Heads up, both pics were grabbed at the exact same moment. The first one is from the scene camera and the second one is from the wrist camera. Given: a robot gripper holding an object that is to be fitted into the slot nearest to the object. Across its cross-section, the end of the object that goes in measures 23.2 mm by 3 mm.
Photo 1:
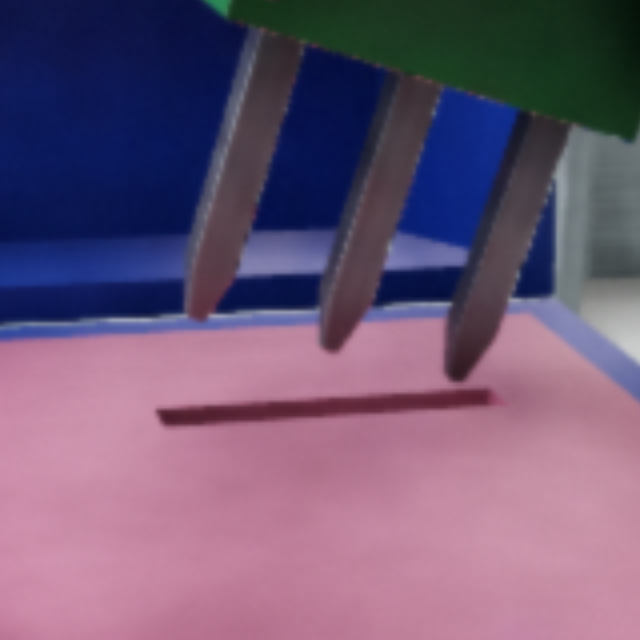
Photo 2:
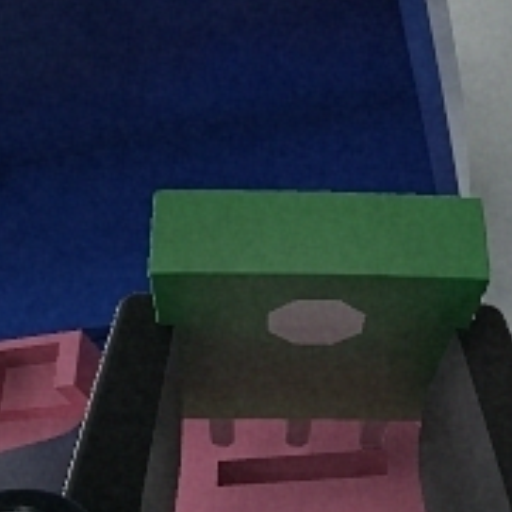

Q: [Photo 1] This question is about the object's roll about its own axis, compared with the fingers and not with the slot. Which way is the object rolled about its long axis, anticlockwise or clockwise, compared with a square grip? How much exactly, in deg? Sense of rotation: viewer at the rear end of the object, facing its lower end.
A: Anticlockwise, 2 deg
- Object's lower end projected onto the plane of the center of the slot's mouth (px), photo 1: x=327, y=397
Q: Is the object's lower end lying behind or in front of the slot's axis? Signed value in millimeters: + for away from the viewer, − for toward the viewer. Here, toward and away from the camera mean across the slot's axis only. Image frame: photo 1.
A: 2
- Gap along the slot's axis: 3 mm
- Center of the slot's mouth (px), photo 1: x=333, y=407
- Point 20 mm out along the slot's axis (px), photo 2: x=260, y=410
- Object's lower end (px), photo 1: x=327, y=350
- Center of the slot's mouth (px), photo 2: x=300, y=467
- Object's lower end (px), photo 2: x=295, y=444
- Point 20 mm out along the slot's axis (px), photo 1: x=337, y=116
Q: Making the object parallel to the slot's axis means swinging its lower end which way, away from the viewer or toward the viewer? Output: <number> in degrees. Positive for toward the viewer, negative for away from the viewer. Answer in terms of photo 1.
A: -2
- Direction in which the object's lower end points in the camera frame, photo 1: [-0.31, 0.86, 0.41]
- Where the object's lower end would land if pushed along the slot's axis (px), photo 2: x=301, y=453
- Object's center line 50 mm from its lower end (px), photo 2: x=318, y=254
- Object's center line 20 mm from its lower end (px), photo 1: x=418, y=70
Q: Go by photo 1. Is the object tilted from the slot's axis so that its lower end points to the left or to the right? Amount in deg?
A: Left, 17 deg
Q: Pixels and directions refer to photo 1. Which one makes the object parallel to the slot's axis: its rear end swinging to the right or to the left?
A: Left
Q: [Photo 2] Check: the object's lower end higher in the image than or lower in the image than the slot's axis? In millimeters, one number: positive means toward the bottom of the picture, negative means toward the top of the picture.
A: -2
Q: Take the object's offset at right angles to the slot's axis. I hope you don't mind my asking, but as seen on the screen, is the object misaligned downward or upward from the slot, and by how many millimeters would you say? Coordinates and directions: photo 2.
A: Upward, 2 mm
